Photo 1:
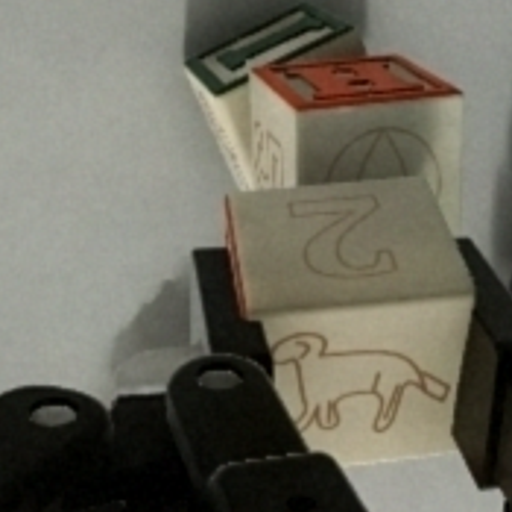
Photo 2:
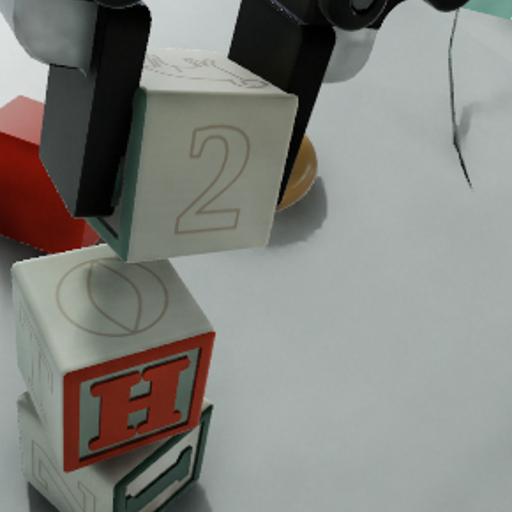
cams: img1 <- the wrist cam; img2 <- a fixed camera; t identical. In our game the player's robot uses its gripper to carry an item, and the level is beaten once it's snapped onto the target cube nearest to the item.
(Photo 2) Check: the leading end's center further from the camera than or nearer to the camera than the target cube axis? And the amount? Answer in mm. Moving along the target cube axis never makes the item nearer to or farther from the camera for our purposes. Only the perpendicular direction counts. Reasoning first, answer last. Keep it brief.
Photo 2: leading end at [163, 222], target cube at [112, 295]
Photo 1: leading end at [324, 263], target cube at [383, 190]
Let g be the gap along the axis, d the offset away from photo 2's camera, and s the offset to the right in photo 2
s ≈ 8.5 mm
In photo 2 it looks 14.7 mm out along the axis: 0.72 g + 0.7 d - 0.03 s = 14.7
In photo 1 it looks 14.4 mm across the axis (down is positive): 0.95 d + 0.32 s = 14.4
Solving: g = 8.8 mm, d = 12.3 mm
Answer: Further, 12.3 mm

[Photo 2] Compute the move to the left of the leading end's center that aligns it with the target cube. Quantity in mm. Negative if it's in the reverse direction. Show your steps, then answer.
Leading end at [163, 222], target cube at [112, 295]
Gap along the axis ≈ 8.9 mm
Pushed straight on, it lands at [160, 256]
Its miss has a component of 44.0 px to the right
Scale that way ≈ 5.18 px/mm
Offset = 44.0 / 5.18 = 8.5 mm
Answer: 8.5

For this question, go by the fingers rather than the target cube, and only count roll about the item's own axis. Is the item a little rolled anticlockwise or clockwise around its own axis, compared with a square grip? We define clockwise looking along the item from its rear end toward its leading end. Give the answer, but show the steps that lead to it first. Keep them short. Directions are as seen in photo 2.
Across its leading end, its midline runs from [89, 228] to [230, 216]
Square in the fingers, that would run from [87, 227] to [232, 217]
So it's rolled about 3° anticlockwise
Answer: Anticlockwise

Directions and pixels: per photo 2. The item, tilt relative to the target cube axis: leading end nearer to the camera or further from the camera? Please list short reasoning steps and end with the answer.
If it were straight, the item would be seen about 52° from end-on
It's seen about 66° from end-on
Its rear end leans 66 - 52 = 14° further from the camera, so its leading end points nearer to the camera
Answer: Nearer

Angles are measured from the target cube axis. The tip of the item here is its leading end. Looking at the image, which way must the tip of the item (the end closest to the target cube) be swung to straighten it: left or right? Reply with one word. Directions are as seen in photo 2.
right

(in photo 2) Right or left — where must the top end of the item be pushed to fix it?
It must be pushed to the left.

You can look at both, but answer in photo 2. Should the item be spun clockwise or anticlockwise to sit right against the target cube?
clockwise

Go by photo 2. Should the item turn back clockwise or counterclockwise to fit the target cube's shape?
clockwise
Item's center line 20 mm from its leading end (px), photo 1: [347, 342]
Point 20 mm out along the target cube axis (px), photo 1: [430, 232]
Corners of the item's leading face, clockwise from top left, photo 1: [222, 188], [426, 171], [416, 329], [228, 347]
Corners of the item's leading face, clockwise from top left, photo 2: [59, 196], [195, 187], [270, 248], [123, 266]
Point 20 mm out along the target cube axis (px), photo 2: [117, 211]
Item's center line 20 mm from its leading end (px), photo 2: [178, 124]
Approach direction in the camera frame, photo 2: [-0.18, 0.73, 0.66]
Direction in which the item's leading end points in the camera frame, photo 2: [-0.20, 0.87, 0.45]
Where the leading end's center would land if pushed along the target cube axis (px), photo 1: [307, 242]
